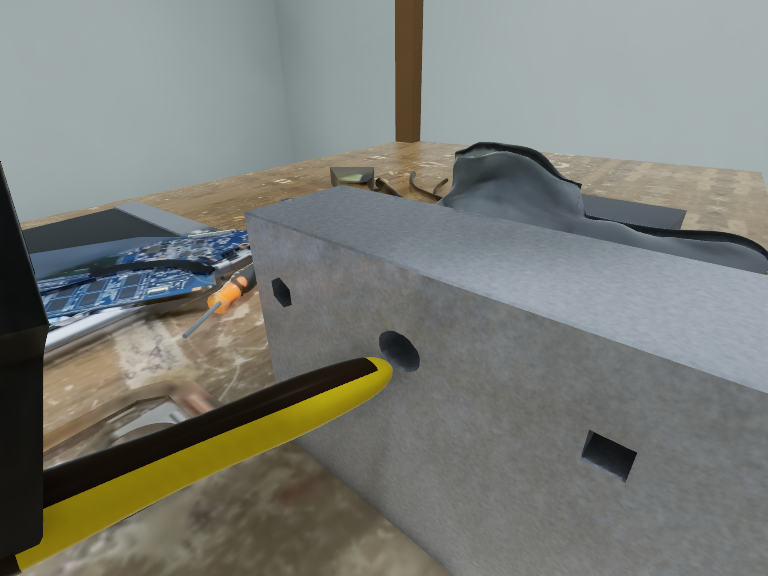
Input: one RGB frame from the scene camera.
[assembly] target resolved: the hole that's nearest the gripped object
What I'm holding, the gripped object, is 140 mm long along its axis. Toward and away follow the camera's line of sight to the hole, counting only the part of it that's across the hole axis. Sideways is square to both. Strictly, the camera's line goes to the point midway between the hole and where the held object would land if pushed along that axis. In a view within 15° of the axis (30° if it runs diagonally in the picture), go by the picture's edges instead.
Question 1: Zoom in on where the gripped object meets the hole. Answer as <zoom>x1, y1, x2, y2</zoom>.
<zoom>220, 310, 440, 530</zoom>
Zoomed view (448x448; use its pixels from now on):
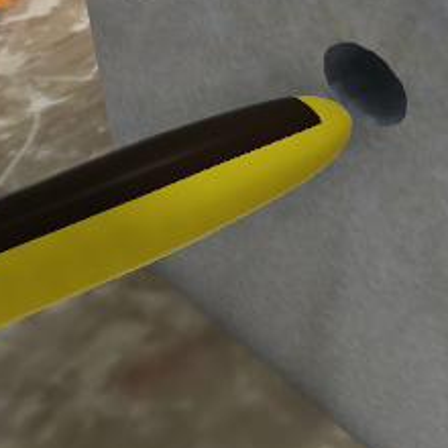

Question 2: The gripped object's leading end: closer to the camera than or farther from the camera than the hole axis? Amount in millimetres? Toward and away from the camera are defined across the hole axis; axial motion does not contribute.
2.7 mm farther

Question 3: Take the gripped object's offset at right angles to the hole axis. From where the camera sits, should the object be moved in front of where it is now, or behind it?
in front

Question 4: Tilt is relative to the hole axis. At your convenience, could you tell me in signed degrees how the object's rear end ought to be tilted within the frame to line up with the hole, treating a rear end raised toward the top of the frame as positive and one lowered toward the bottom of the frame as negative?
-11°

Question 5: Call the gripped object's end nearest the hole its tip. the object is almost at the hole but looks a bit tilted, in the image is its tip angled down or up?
its tip is angled down.

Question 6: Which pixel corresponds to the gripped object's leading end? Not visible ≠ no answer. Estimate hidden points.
[340, 115]

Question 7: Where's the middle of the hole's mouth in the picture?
[363, 84]

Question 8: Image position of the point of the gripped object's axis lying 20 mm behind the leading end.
[191, 179]

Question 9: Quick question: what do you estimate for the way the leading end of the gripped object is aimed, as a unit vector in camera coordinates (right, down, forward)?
[0.73, -0.18, 0.66]

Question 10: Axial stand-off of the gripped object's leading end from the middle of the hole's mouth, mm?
3.3 mm

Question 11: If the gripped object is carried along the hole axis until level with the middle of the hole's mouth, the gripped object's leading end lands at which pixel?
[358, 102]
